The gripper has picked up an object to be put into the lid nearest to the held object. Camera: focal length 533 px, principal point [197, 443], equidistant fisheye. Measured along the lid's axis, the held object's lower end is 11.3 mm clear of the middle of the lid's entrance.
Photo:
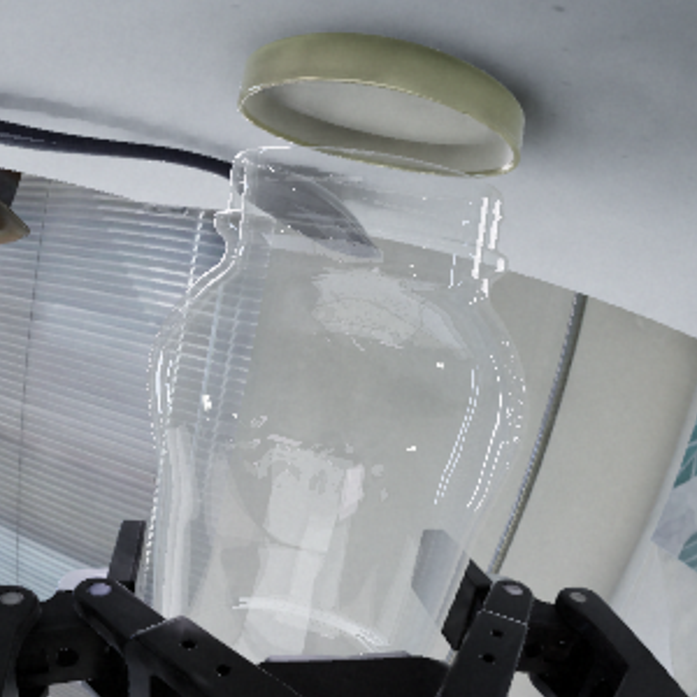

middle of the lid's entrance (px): [378, 135]
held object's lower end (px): [369, 172]
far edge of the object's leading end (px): [366, 186]
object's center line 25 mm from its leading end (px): [356, 283]
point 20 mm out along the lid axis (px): [365, 215]
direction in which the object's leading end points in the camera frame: [0.07, -0.92, -0.39]
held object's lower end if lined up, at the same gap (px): [371, 179]
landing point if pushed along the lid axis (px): [376, 125]
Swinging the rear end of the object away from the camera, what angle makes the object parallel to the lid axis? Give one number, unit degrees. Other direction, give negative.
-4
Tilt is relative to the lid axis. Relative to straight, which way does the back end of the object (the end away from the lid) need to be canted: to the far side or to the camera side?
Camera side
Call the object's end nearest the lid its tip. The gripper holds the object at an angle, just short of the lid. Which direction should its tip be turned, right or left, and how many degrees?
Right, 4 degrees
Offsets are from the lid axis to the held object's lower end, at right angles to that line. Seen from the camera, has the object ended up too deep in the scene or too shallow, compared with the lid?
Too shallow
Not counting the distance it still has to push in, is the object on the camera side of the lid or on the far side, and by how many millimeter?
On the camera side, 7.5 mm.
